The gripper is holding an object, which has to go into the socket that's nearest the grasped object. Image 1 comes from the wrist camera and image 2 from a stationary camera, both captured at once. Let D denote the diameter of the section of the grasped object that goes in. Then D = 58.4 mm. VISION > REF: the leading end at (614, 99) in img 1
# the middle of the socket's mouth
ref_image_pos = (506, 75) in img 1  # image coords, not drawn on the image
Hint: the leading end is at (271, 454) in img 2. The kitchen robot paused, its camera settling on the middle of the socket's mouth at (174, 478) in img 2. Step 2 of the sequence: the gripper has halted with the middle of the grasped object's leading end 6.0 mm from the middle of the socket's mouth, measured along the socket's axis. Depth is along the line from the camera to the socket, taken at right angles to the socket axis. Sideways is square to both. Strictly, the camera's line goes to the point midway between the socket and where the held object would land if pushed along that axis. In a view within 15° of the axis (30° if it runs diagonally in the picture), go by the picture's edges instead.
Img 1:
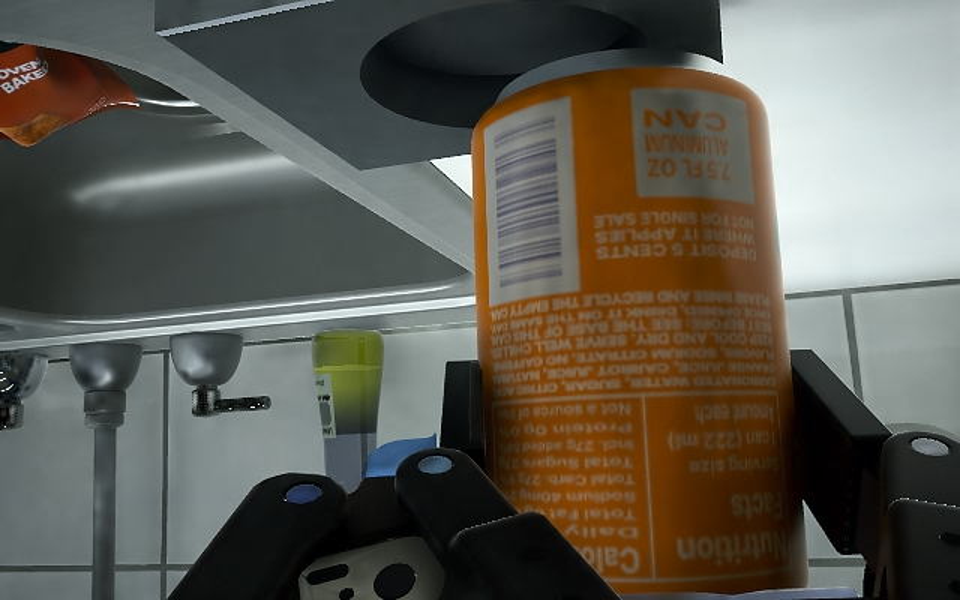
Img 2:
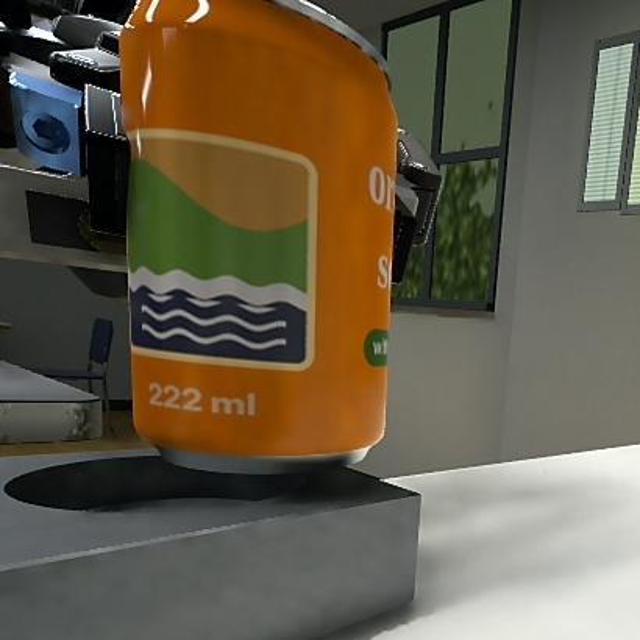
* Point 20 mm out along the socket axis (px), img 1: (511, 170)
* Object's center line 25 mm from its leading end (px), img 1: (620, 219)
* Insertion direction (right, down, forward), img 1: [-0.05, -0.98, 0.17]
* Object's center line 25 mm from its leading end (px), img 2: (272, 364)
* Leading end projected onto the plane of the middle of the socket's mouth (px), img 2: (271, 474)
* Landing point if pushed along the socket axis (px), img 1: (611, 71)
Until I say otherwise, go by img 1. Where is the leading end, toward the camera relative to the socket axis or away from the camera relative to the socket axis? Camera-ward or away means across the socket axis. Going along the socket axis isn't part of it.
Away
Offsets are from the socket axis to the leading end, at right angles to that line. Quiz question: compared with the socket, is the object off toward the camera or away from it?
Away from it
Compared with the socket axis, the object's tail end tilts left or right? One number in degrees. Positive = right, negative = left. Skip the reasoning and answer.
-1
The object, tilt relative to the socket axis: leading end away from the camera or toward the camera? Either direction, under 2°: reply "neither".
neither
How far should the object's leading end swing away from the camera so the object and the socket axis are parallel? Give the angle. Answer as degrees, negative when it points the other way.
0
